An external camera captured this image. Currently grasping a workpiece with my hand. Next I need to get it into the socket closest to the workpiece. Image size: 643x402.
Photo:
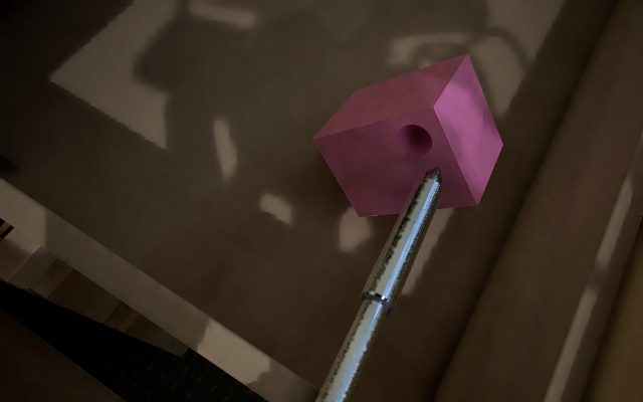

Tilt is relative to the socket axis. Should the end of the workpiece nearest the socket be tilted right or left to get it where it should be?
right

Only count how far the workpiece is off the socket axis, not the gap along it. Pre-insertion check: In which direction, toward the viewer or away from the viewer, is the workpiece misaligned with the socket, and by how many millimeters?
Away from the viewer, 1.8 mm

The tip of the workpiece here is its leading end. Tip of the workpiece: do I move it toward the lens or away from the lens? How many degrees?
Away from the lens, 1.5°

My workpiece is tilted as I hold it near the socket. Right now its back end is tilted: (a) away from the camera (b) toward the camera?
a

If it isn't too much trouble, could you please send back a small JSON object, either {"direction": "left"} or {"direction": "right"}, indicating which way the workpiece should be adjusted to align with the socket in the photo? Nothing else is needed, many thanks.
{"direction": "left"}
